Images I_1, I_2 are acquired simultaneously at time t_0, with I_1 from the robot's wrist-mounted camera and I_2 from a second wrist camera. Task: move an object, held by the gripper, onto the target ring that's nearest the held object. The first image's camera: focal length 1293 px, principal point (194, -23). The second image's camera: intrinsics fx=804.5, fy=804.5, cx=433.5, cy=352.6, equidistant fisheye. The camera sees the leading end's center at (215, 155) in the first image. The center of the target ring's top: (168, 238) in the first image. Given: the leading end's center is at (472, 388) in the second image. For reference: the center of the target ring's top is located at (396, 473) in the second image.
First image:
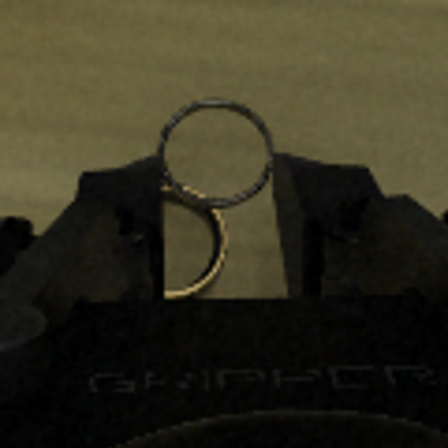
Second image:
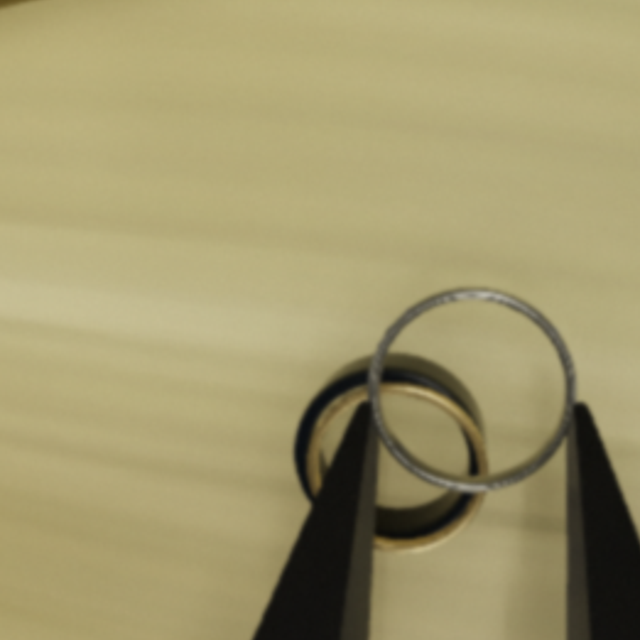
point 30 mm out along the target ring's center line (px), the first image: (165, 179)
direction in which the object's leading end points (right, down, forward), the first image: [-0.01, 0.54, 0.84]
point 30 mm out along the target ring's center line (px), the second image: (354, 617)
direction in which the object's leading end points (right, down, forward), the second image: [0.06, -0.21, 0.98]
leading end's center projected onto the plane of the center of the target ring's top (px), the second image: (474, 368)
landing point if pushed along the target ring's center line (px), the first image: (215, 170)
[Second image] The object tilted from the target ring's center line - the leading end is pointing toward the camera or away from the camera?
away
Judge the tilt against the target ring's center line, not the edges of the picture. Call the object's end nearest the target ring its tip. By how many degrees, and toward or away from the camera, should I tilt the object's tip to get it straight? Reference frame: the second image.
3 degrees, toward the camera.
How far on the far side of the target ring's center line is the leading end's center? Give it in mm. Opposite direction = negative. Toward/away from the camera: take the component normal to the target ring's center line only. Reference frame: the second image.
-14
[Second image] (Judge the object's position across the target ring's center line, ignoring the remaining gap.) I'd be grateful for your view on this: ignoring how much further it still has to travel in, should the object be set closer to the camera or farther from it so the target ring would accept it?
farther
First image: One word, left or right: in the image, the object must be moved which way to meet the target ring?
left
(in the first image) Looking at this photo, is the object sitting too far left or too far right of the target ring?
It's sitting too far right.
